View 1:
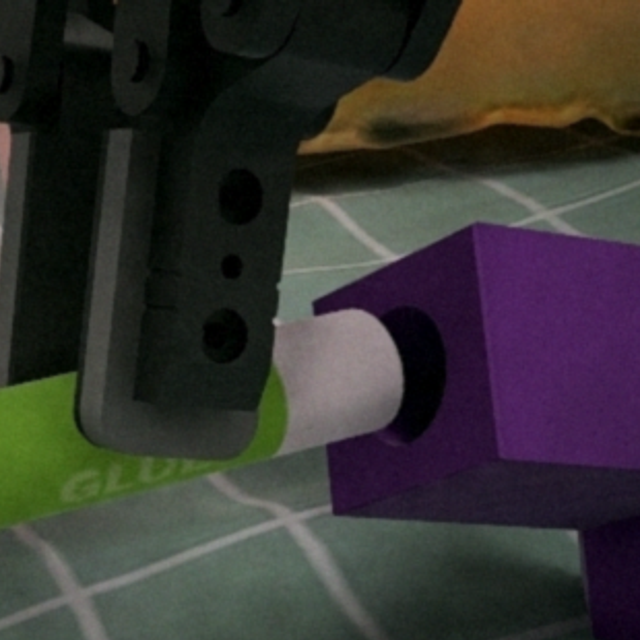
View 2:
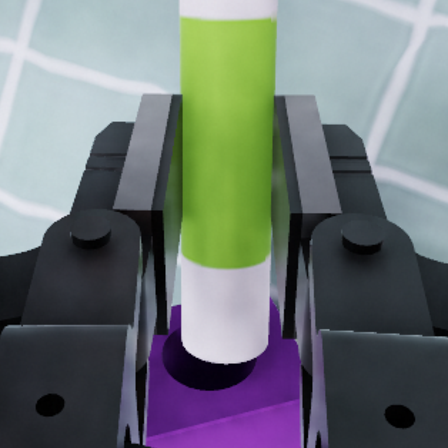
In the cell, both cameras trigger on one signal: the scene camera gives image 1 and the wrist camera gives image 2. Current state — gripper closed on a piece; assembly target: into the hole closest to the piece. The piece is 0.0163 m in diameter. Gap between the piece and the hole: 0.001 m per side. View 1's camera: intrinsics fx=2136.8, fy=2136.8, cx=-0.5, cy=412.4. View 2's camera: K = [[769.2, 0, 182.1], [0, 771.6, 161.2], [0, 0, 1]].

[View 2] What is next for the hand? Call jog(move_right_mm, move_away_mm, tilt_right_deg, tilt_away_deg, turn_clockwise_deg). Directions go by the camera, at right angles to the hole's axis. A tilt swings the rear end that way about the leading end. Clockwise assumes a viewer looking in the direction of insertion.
jog(-3.0, 0.5, 0, -16, 0)
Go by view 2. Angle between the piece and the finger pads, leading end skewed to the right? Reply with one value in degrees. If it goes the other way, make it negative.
0
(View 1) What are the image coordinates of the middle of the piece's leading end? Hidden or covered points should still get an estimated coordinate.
[366, 368]
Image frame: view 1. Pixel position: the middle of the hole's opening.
[400, 375]
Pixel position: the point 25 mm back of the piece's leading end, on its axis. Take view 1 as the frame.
[209, 407]
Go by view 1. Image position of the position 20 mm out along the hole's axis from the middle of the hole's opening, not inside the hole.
[275, 363]
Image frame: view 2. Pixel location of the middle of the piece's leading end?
[224, 342]
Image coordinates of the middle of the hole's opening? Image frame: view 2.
[209, 353]
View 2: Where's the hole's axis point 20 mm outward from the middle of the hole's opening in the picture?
[209, 273]
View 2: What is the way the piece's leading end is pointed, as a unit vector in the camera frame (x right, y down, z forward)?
[0.01, 0.96, 0.28]
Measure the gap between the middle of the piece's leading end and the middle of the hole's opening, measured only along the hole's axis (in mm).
3
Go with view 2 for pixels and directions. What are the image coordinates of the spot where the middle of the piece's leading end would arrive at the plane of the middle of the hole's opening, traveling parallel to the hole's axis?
[224, 355]
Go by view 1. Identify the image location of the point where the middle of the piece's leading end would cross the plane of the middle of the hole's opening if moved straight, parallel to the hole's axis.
[386, 370]
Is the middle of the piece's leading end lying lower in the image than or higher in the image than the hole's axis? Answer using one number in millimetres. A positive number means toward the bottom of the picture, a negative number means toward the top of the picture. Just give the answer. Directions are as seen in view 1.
0
